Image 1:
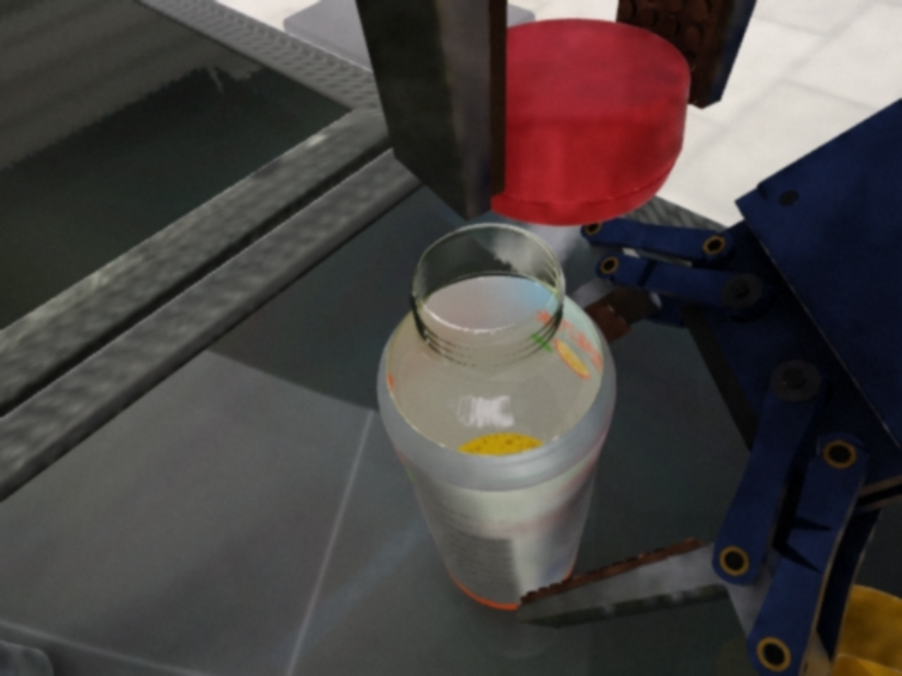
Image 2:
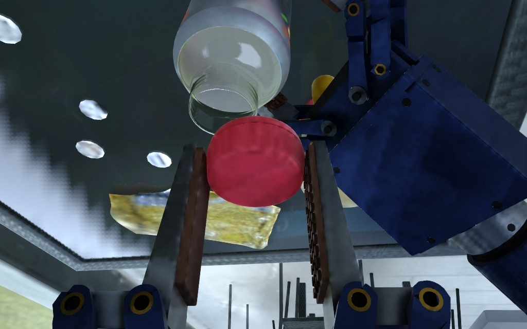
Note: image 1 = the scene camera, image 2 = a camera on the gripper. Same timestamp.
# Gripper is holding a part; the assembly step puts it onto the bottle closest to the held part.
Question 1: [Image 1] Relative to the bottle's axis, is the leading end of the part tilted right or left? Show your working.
Leading end at [558, 164]
10 mm back along its center line: [562, 111]
If it were straight, that would be at [561, 113]
The difference has a component of 1.8 px right
At about 6.17 px/mm, that's 1.8 / 6.17 = 0.3 mm
Its tail end leans asin(0.3 / 10) = 2° that way, so its leading end points left
So: left

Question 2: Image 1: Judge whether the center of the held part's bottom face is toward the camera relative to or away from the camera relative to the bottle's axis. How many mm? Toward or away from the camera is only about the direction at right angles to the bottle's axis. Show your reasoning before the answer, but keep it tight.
Image 1: leading end at [558, 164], bottle at [485, 274]
Image 2: leading end at [256, 147], bottle at [221, 113]
Let g be the gap along the axis, d the offset away from image 1's camera, and s the offset to the right in image 1
s ≈ 14.0 mm
In image 1 it looks 18.3 mm out along the axis: 0.68 g + 0.73 d - 0.07 s = 18.3
In image 2 it looks 10.7 mm out along the axis: 0.7 g - 0.66 d + 0.27 s = 10.7
Solving: g = 18.5 mm, d = 9.2 mm
So: away, 9.2 mm

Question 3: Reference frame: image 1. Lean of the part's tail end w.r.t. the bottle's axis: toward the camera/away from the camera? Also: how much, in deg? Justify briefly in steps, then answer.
If it were straight, the part would be seen about 53° from end-on
It's seen about 57° from end-on
Its tail end leans 57 - 53 = 4° away from the camera, so its leading end points toward the camera
So: away, 4°

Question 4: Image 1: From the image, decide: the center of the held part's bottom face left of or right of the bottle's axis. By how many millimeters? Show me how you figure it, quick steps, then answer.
Leading end at [558, 164], bottle at [485, 274]
Gap along the axis ≈ 18.5 mm
Pushed straight on, it lands at [554, 239]
Its miss has a component of 70.1 px right
Scale that way ≈ 5.0 px/mm
Offset = 70.1 / 5.0 = 14.0 mm
So: right, 14.0 mm
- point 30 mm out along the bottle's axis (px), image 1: [473, 144]
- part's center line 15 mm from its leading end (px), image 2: [255, 175]
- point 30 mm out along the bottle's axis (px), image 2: [211, 166]
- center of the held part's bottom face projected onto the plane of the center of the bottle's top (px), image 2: [259, 116]
